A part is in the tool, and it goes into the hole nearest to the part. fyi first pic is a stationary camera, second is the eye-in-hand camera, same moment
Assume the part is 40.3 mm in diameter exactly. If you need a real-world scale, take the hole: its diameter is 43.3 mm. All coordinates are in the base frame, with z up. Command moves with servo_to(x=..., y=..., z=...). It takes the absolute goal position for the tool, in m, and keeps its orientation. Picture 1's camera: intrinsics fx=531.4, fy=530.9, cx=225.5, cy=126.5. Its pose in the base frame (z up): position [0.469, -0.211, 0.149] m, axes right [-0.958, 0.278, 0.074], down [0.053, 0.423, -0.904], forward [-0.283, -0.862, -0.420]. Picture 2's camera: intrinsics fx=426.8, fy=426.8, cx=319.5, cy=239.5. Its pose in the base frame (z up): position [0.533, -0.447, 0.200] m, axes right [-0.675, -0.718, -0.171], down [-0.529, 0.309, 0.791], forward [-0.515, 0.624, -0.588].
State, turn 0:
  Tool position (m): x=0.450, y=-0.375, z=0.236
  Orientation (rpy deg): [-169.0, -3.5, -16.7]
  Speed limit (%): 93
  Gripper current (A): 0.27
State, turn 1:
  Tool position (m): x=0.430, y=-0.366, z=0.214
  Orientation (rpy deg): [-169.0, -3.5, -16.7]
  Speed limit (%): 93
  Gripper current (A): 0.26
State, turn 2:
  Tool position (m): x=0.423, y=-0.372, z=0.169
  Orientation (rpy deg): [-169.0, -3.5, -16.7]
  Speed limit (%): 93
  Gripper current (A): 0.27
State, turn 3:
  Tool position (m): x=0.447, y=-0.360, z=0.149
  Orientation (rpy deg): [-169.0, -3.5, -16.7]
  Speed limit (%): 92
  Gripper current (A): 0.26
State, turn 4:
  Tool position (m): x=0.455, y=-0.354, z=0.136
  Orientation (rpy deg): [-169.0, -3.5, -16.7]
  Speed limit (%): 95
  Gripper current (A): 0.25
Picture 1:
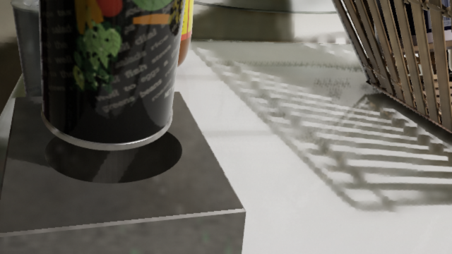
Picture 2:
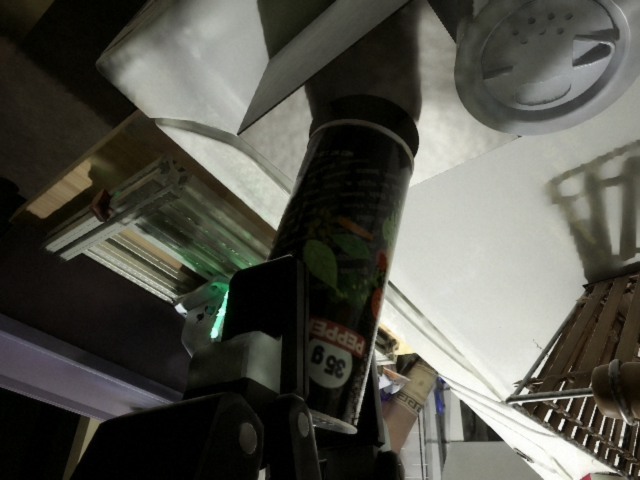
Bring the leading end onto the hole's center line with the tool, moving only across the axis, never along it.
servo_to(x=0.453, y=-0.352, z=0.136)
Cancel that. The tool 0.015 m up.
servo_to(x=0.455, y=-0.354, z=0.151)
